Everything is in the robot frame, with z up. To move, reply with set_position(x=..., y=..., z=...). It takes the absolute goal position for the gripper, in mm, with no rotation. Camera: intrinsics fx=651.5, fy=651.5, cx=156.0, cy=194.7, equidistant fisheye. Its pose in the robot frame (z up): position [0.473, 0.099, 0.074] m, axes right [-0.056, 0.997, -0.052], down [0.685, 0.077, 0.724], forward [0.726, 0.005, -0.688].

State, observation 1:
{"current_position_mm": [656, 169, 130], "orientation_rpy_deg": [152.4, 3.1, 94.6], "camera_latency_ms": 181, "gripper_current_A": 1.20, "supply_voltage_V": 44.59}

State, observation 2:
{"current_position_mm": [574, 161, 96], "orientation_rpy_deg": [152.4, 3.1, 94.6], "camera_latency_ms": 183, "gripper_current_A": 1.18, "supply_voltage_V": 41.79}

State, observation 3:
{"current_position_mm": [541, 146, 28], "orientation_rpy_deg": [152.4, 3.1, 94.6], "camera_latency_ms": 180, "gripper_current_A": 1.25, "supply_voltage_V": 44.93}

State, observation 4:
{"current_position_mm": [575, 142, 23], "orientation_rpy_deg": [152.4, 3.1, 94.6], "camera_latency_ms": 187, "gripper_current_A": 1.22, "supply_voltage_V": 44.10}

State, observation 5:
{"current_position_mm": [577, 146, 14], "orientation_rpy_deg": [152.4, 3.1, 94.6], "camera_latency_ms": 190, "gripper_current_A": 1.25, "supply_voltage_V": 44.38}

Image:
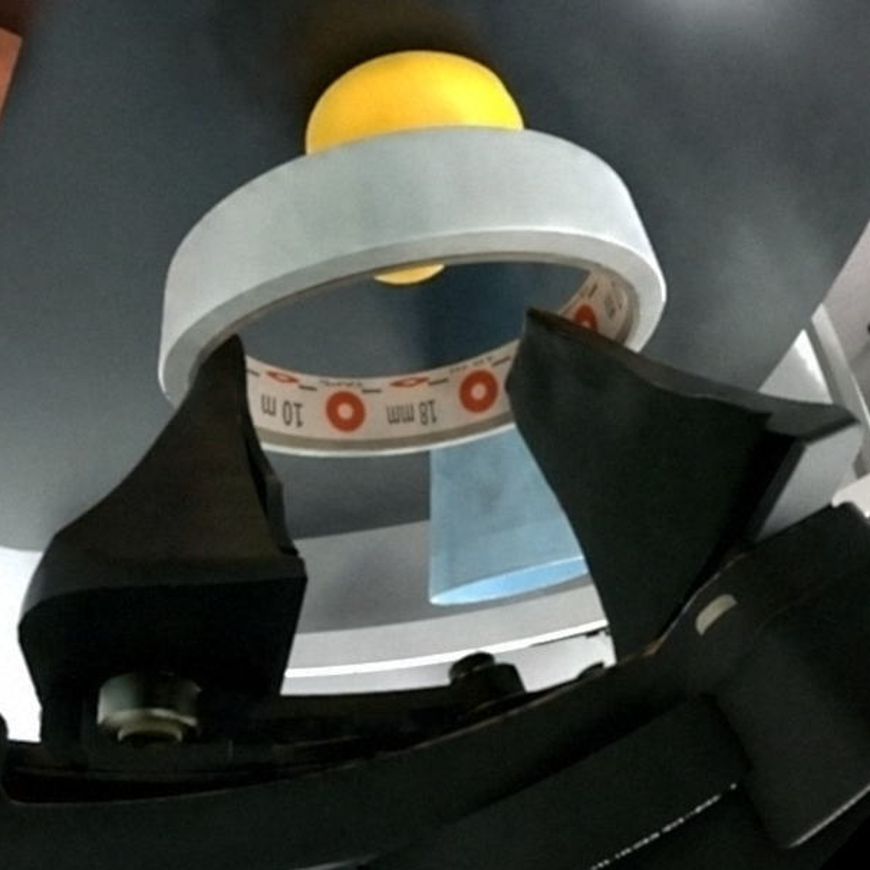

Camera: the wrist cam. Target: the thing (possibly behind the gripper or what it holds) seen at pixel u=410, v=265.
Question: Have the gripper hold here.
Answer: set_position(x=577, y=146, z=14)
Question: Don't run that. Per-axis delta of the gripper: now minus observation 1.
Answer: [-79, -23, -116]
